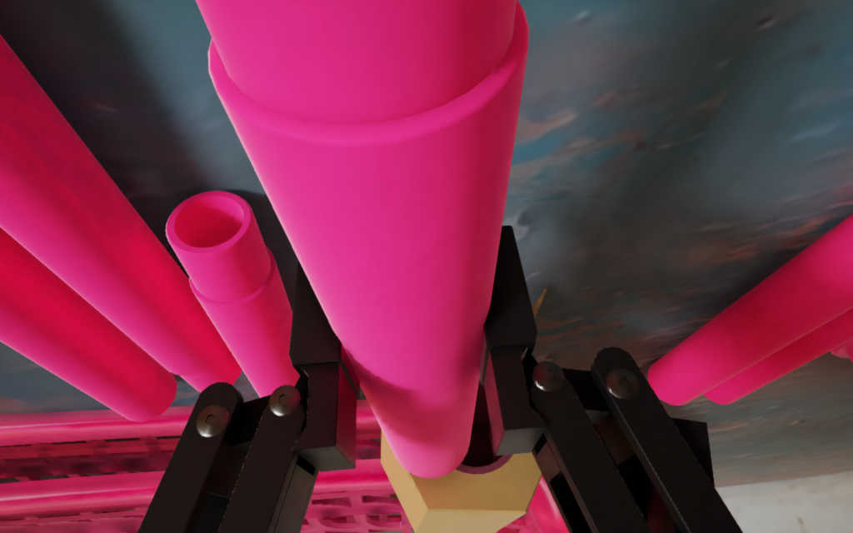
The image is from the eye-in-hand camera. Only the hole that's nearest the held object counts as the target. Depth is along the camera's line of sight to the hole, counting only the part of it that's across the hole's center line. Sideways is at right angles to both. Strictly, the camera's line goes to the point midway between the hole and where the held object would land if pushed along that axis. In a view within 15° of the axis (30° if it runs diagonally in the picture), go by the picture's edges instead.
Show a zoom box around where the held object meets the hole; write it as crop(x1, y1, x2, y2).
crop(310, 273, 570, 533)
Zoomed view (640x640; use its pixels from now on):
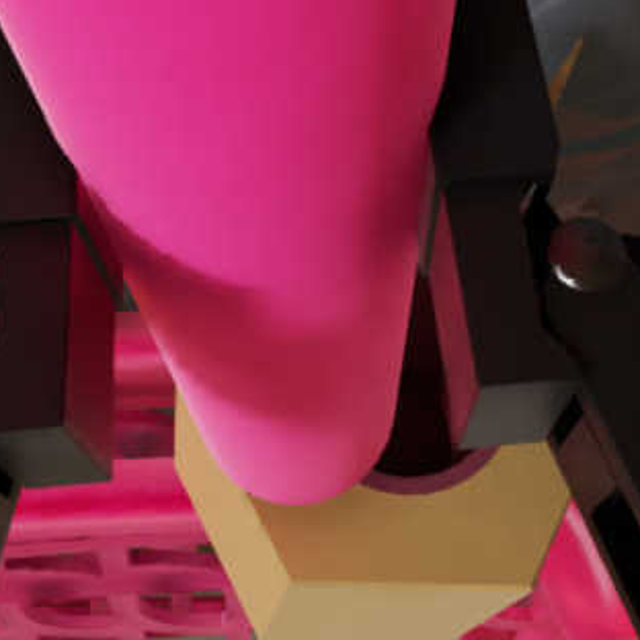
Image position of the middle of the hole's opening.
[402, 372]
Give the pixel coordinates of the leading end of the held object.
[296, 400]
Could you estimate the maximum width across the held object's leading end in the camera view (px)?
203
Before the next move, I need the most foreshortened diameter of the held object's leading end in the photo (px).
195
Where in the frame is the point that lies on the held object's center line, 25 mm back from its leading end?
[288, 349]
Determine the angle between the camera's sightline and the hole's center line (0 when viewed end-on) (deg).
19
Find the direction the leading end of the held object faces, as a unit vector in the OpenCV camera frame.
[0.04, 0.52, 0.86]
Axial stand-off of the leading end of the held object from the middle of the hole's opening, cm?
0.18 cm
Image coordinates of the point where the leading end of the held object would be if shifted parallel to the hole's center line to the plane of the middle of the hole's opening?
[294, 404]
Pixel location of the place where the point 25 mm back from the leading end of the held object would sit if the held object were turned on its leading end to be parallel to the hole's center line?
[314, 339]
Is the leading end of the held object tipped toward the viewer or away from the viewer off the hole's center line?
Away
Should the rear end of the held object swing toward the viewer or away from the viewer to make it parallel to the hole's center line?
Away
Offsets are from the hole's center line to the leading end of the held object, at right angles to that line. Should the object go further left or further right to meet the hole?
right
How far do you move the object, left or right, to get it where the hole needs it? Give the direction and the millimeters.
11.4 mm right
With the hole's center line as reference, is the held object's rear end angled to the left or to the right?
Left
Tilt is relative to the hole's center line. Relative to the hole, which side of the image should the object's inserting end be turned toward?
Left
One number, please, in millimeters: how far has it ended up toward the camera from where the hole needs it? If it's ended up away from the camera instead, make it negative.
+10.1 mm
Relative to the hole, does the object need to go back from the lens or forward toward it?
Back from the lens, 10.1 mm.
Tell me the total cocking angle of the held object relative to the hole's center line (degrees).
7
